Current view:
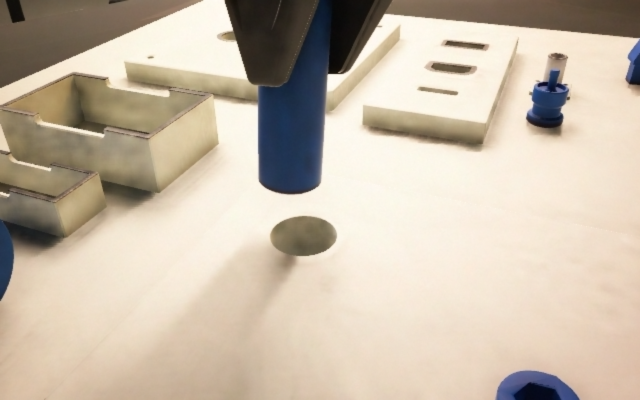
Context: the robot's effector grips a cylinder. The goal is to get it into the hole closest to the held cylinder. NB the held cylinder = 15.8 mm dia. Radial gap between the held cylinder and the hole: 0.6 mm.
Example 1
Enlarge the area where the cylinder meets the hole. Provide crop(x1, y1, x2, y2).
crop(180, 20, 450, 290)
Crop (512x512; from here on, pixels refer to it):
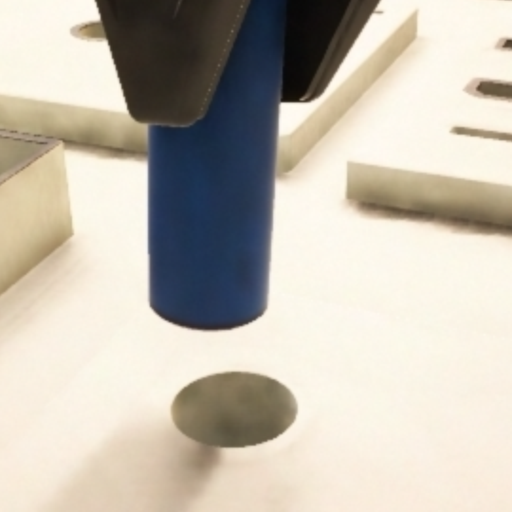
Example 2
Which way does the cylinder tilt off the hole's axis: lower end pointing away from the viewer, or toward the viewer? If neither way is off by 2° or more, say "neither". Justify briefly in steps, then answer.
Lower end at (208, 303)
20 mm back along its center line: (212, 160)
If it were straight, that would be at (202, 163)
The difference has a component of 2.9 px away from the viewer
At about 3.28 px/mm, that's 2.9 / 3.28 = 0.9 mm
Its tail end leans asin(0.9 / 20) = 3° that way, so its lower end points toward the viewer
Final answer: Toward
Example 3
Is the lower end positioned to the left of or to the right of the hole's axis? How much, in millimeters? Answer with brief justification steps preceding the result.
Lower end at (208, 303), hole at (234, 407)
Gap along the axis ≈ 14.3 mm
Pushed straight in, it lands at (212, 391)
Its miss has a component of 21.2 px to the left
Scale that way ≈ 7.25 px/mm
Offset = 21.2 / 7.25 = 2.9 mm
Final answer: 2.9 mm left
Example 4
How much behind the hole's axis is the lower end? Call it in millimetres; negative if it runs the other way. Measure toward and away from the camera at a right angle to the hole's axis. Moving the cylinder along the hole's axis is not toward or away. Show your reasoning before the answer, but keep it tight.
Lower end at (208, 303), hole at (234, 407)
Gap along the axis ≈ 14.3 mm
Pushed straight in, it lands at (212, 391)
Its miss has a component of 16.8 px away from the viewer
Scale that way ≈ 4.26 px/mm
Offset = 16.8 / 4.26 = 3.9 mm
Final answer: 3.9
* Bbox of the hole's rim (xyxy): [171, 371, 297, 446]
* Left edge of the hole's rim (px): (170, 409)
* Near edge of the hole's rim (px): (236, 447)
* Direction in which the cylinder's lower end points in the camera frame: [-0.05, 0.86, 0.50]
